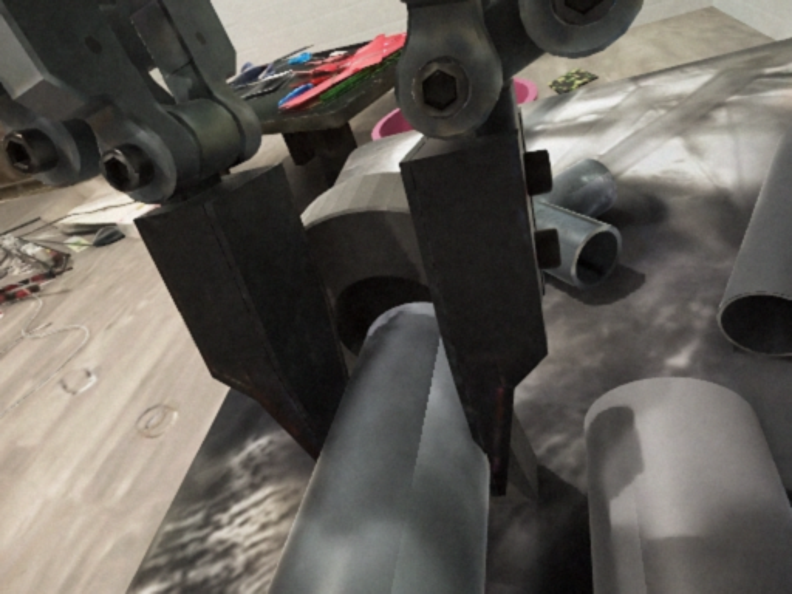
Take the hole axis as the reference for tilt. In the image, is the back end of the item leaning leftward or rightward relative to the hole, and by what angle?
Leftward, 2°
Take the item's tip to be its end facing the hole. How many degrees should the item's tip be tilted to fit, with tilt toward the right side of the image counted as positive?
-2°
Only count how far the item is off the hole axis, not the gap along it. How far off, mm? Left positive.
-8.4 mm
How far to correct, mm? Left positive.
8.4 mm
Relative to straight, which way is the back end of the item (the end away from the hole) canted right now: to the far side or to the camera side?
Camera side
